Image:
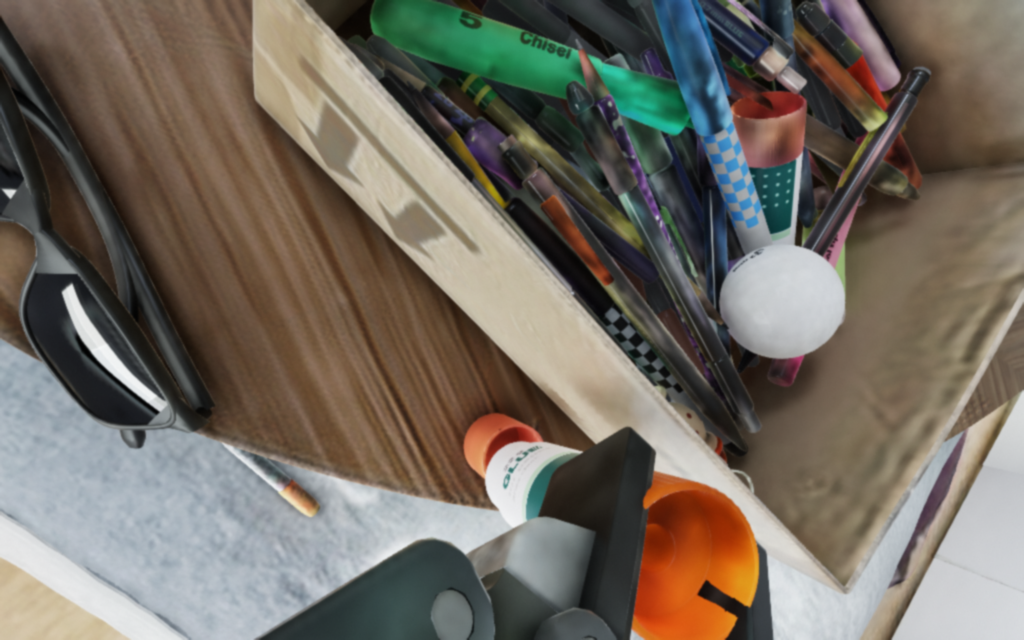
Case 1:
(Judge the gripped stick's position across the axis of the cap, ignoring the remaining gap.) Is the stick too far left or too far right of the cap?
left

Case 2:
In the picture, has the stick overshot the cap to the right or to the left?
It has overshot to the left.

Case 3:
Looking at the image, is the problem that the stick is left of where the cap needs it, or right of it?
It's left of it.

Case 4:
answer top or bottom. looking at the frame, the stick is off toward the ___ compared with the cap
top

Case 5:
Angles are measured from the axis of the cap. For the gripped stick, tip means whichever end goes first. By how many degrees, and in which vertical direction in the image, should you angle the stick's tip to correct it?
9° up

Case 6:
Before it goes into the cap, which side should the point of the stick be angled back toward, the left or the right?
It should be angled back toward the left.

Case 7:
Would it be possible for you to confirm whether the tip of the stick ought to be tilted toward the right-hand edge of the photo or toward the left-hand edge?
It ought to be tilted toward the left-hand edge.
